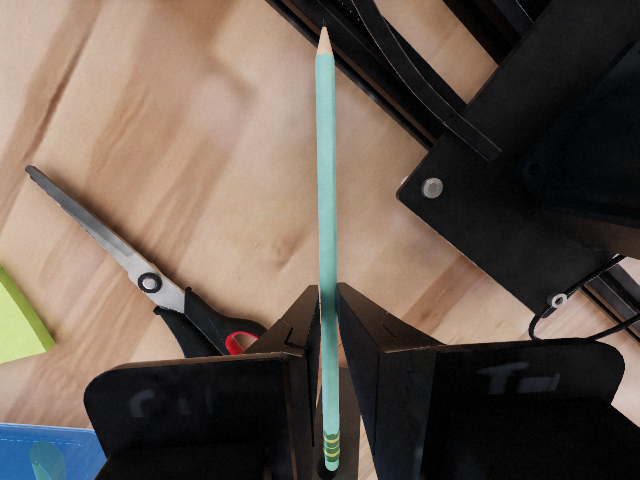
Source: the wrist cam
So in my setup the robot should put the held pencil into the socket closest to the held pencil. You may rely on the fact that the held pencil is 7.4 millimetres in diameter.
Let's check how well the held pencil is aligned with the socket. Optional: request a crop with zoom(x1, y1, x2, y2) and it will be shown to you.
zoom(280, 380, 380, 480)
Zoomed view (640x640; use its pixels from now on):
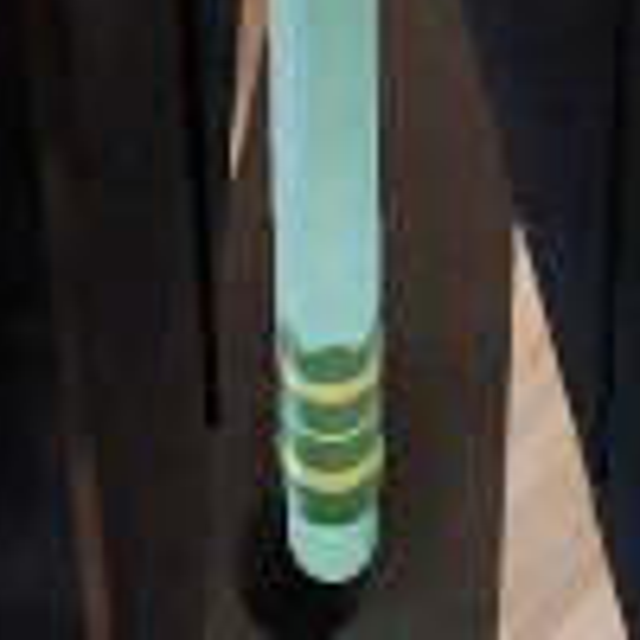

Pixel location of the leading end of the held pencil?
[332, 545]

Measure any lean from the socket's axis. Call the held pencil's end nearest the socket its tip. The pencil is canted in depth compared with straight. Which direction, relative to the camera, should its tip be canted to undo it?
Away from the camera

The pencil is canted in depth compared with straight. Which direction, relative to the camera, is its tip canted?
Toward the camera

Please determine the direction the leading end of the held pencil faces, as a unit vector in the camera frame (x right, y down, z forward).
[0.02, 0.99, 0.12]

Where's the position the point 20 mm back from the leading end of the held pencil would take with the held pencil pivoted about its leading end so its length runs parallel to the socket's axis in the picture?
[336, 348]

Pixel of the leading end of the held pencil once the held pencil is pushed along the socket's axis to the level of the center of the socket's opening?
[331, 570]

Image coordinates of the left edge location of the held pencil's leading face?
[288, 543]

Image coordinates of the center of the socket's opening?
[300, 563]

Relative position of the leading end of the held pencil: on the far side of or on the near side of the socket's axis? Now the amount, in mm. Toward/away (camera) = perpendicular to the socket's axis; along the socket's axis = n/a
0.3 mm to the near side
